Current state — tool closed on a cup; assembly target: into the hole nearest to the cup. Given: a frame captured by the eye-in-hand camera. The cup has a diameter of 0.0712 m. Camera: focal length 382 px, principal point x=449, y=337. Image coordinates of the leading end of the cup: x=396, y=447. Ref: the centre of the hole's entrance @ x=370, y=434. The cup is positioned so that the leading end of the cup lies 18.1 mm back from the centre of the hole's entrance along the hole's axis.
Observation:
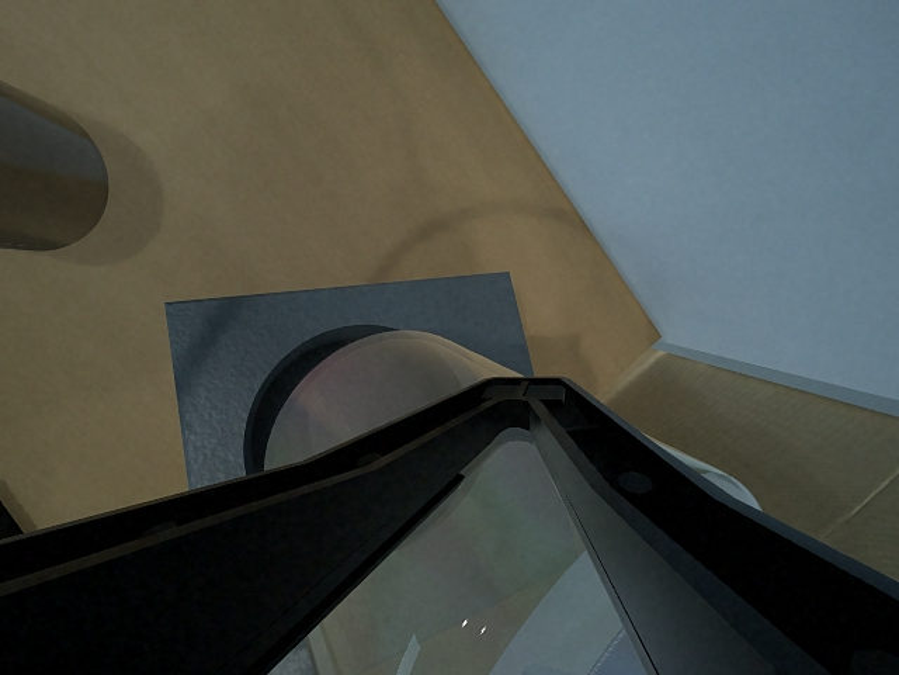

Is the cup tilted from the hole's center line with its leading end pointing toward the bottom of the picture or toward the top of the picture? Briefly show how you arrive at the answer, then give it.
Leading end at x=396, y=447
50 mm back along its center line: x=500, y=565
If it were straight, that would be at x=469, y=466
The difference has a component of 109.1 px toward the bottom of the picture
At about 5.87 px/mm, that's 109.1 / 5.87 = 18.6 mm
Its tail end leans asin(18.6 / 50) = 22° that way, so its leading end points toward the top of the picture
So: Up
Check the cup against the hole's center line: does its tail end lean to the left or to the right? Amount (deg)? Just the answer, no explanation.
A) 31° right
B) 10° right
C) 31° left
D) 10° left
B
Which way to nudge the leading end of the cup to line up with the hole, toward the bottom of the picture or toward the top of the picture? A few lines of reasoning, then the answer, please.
Leading end at x=396, y=447, hole at x=370, y=434
Gap along the axis ≈ 18.1 mm
Pushed straight in, it lands at x=382, y=444
Its miss has a component of 10.2 px toward the bottom of the picture
Scale that way ≈ 3.05 px/mm
Offset = 10.2 / 3.05 = 3.3 mm
So: Up
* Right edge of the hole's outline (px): x=472, y=432
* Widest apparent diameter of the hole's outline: 239 px
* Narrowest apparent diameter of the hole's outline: 222 px
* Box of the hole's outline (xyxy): [243, 324, 471, 558]
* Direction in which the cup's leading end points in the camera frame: [-0.51, -0.20, 0.84]
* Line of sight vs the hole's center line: 12°
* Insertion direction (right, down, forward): [-0.39, 0.19, 0.90]
